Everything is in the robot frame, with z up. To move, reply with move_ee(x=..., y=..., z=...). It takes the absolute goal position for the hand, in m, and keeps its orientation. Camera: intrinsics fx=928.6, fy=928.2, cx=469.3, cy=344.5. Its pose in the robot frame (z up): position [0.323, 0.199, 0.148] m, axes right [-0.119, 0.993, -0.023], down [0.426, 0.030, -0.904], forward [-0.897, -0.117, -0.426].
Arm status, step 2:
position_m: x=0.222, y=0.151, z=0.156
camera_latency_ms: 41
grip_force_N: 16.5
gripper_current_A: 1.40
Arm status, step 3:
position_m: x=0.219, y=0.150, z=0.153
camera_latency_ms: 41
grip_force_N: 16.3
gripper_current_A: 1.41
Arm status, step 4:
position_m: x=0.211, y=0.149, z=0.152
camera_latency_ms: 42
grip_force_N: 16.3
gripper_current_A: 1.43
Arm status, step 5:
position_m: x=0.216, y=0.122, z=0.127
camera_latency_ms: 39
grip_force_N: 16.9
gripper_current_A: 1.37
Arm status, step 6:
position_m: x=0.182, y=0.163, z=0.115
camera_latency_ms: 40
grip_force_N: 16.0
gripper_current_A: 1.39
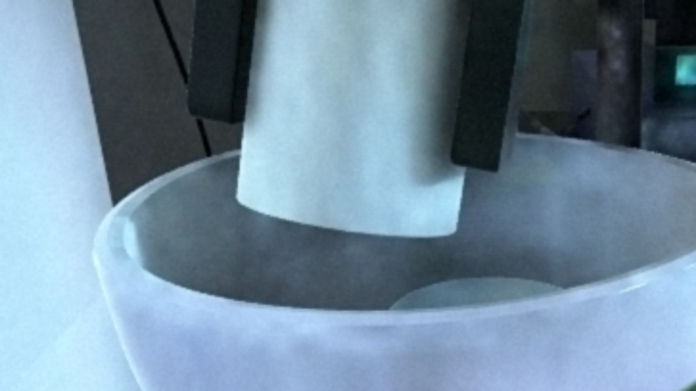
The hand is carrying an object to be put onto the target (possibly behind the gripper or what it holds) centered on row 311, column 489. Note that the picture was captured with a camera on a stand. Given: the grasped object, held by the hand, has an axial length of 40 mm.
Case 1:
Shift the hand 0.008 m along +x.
move_ee(x=0.190, y=0.163, z=0.115)
